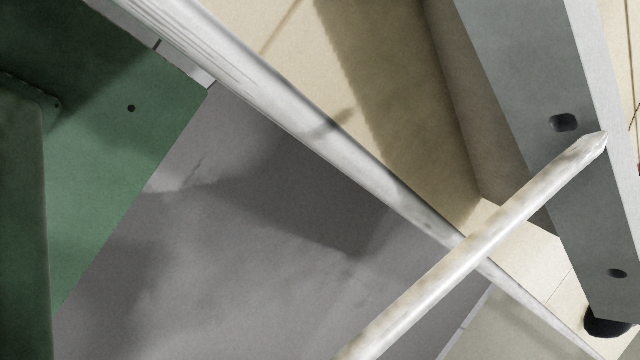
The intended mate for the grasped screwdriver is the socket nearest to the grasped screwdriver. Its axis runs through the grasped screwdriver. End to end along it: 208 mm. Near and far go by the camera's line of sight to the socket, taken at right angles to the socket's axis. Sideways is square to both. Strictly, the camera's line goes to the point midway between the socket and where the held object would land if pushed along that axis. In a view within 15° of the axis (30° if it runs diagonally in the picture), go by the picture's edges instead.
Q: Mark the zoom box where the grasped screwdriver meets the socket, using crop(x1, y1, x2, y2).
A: crop(480, 80, 640, 240)
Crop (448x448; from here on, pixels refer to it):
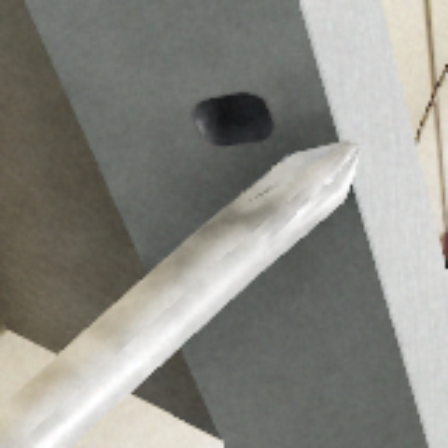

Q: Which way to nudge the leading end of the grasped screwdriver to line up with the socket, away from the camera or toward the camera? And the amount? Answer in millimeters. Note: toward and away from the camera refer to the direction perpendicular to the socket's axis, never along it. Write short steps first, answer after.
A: Leading end at x=352, y=145, socket at x=233, y=120
Gap along the axis ≈ 4.6 mm
Pushed straight in, it lands at x=357, y=109
Its miss has a component of 17.2 px toward the camera
Scale that way ≈ 8.51 px/mm
Offset = 17.2 / 8.51 = 2.0 mm
Final answer: away, 2.0 mm

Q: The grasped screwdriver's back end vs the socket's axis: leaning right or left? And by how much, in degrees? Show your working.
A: Leading end at x=352, y=145
30 mm back along its center line: x=115, y=359
If it were straight, that would be at x=315, y=433
The difference has a component of 209.4 px left
At about 15.64 px/mm, that's 209.4 / 15.64 = 13.4 mm
Its back end leans asin(13.4 / 30) = 27° that way, so its leading end points right
Final answer: left, 27°
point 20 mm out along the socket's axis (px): x=199, y=281
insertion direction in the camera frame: [0.45, -0.75, 0.49]
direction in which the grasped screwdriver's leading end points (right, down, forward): [0.78, -0.59, 0.21]
